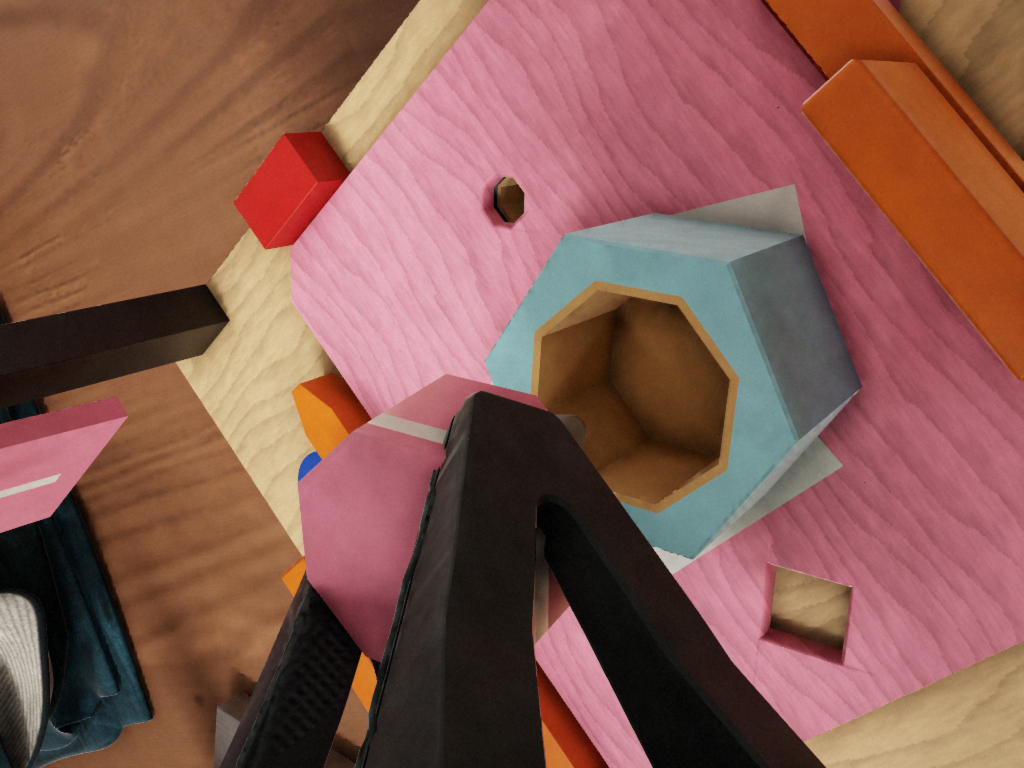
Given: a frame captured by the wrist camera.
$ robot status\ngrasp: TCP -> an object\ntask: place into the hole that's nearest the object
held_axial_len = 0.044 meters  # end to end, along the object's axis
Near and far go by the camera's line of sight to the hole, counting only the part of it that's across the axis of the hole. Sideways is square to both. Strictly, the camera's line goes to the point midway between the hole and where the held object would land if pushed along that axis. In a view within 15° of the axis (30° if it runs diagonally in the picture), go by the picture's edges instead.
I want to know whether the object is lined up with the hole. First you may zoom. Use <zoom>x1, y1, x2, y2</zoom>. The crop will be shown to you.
<zoom>150, 130, 780, 760</zoom>
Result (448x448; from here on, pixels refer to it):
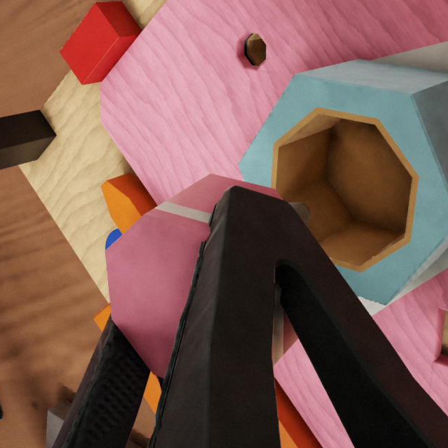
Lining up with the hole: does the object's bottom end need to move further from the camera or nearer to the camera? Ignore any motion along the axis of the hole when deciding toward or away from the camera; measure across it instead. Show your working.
Leading end at (302, 211), hole at (339, 190)
Gap along the axis ≈ 14.7 mm
Pushed straight in, it lands at (334, 193)
Its miss has a component of 5.8 px further from the camera
Scale that way ≈ 3.83 px/mm
Offset = 5.8 / 3.83 = 1.5 mm
Final answer: nearer
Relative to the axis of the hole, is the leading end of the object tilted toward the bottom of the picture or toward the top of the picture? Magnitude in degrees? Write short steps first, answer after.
Leading end at (302, 211)
30 mm back along its center line: (223, 275)
If it were straight, that would be at (218, 255)
The difference has a component of 20.3 px toward the bottom of the picture
At about 5.65 px/mm, that's 20.3 / 5.65 = 3.6 mm
Its back end leans asin(3.6 / 30) = 7° that way, so its leading end points toward the top of the picture
Final answer: 7° up
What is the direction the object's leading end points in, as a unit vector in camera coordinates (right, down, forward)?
[0.51, -0.35, 0.78]
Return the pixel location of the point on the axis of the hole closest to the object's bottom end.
(307, 207)
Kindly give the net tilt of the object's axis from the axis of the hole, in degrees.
7
